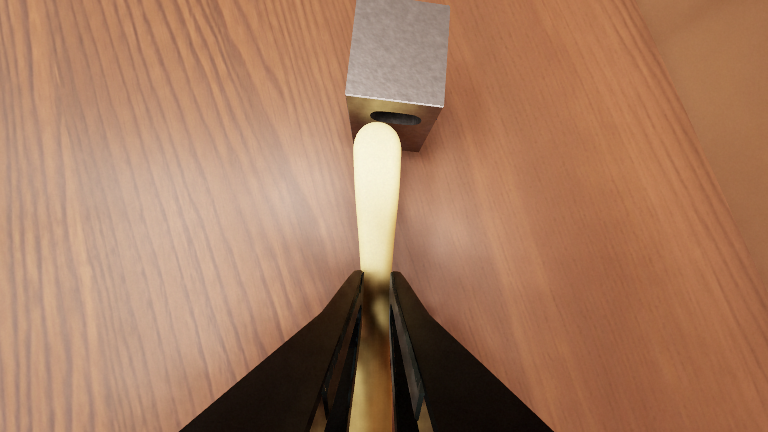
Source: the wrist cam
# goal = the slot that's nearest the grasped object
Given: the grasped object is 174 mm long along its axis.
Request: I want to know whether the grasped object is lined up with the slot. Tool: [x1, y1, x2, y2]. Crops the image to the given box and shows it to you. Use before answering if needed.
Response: [290, 70, 520, 300]
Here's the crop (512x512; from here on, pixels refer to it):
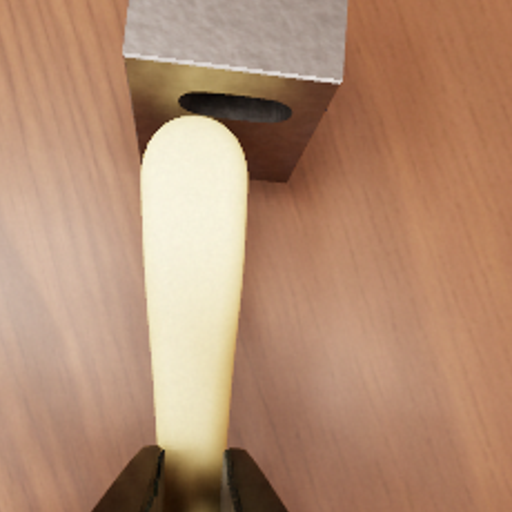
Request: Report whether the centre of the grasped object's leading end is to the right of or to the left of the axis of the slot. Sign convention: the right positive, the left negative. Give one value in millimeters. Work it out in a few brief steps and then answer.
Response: Leading end at (194, 118), slot at (235, 107)
Gap along the axis ≈ 0.2 mm
Pushed straight in, it lands at (194, 117)
Its miss has a component of 39.4 px to the left
Scale that way ≈ 4.79 px/mm
Offset = 39.4 / 4.79 = 8.2 mm
=> -8.2
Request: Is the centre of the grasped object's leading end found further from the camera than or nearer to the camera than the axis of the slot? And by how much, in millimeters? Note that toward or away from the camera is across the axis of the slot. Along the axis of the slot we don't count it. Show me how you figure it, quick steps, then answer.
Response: Leading end at (194, 118), slot at (235, 107)
Gap along the axis ≈ 0.2 mm
Pushed straight in, it lands at (194, 117)
Its miss has a component of 14.3 px further from the camera
Scale that way ≈ 2.54 px/mm
Offset = 14.3 / 2.54 = 5.6 mm
=> Further, 5.6 mm
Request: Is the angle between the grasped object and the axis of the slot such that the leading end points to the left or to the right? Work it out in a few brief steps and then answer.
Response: Leading end at (194, 118)
50 mm back along its center line: (194, 352)
If it were straight, that would be at (170, 350)
The difference has a component of 23.4 px to the right
At about 4.96 px/mm, that's 23.4 / 4.96 = 4.7 mm
Its tail end leans asin(4.7 / 50) = 5° that way, so its leading end points to the left
=> Left
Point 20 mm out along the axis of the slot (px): (226, 202)
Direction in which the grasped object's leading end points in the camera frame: [0.00, -0.99, 0.12]
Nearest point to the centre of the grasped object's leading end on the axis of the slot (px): (235, 108)
